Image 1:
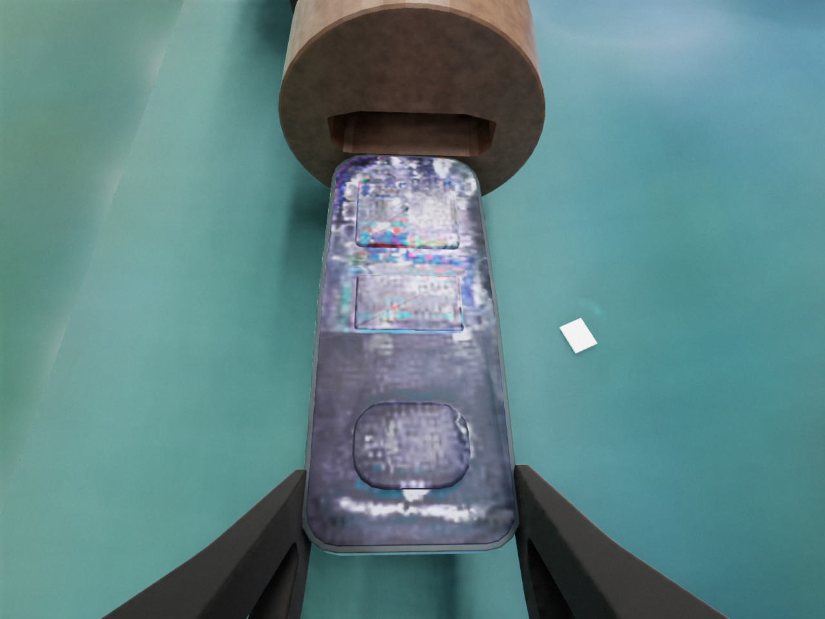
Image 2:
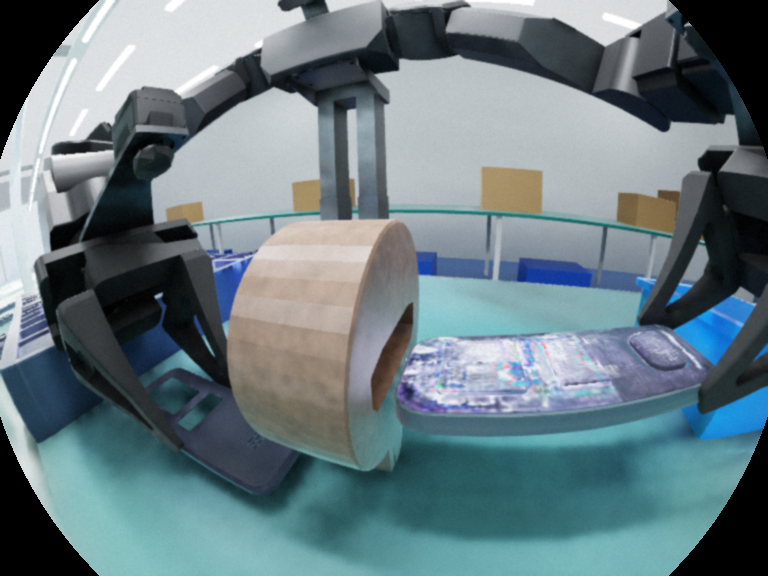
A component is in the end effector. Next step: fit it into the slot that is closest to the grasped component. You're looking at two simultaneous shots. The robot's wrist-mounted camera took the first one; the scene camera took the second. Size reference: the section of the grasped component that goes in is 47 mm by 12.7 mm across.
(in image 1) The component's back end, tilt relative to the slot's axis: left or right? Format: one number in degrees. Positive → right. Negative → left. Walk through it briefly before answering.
Leading end at (405, 164)
50 mm back along its center line: (407, 289)
If it were straight, that would be at (402, 298)
The difference has a component of 4.4 px right
At about 3.5 px/mm, that's 4.4 / 3.5 = 1.3 mm
Its back end leans asin(1.3 / 50) = 1° that way, so its leading end points left
=> 1
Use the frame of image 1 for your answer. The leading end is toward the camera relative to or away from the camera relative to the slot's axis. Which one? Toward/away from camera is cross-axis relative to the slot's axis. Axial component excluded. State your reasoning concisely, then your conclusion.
Image 1: leading end at (405, 164), slot at (411, 134)
Image 2: leading end at (404, 377), slot at (397, 347)
Let g be the gap along the axis, d the offset away from image 1's camera, and s the offset to the right in image 1
s ≈ -1.9 mm
In image 1 it looks 9.4 mm out along the axis: 0.71 g + 0.71 d + 0.01 s = 9.4
In image 2 it looks 3.6 mm out along the axis: 0.98 g + 0.12 d + 0.18 s = 3.6
Solving: g = 2.7 mm, d = 10.5 mm
=> Away
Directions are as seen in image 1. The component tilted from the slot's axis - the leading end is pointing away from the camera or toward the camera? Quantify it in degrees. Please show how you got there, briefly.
Leading end at (405, 164)
50 mm back along its center line: (407, 289)
If it were straight, that would be at (402, 298)
The difference has a component of 8.1 px toward the camera
At about 1.57 px/mm, that's 8.1 / 1.57 = 5.2 mm
Its back end leans asin(5.2 / 50) = 6° that way, so its leading end points away from the camera
=> Away, 6°
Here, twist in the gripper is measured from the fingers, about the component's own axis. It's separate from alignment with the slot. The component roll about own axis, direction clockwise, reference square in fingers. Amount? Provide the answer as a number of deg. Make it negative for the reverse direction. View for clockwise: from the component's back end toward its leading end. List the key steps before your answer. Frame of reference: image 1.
Across its leading end, its midline runs from (353, 162) to (456, 166)
Square in the fingers, that would run from (353, 166) to (457, 163)
So it's rolled about 5° clockwise
=> 5
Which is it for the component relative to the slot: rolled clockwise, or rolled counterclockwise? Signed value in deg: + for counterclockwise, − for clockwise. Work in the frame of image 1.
-2
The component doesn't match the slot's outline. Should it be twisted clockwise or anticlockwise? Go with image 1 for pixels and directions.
anticlockwise
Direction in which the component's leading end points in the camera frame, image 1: [-0.02, -0.86, 0.51]
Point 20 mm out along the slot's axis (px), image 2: (458, 354)
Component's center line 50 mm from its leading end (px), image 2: (550, 375)
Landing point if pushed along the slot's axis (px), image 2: (396, 376)
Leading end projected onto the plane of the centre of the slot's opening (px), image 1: (405, 158)
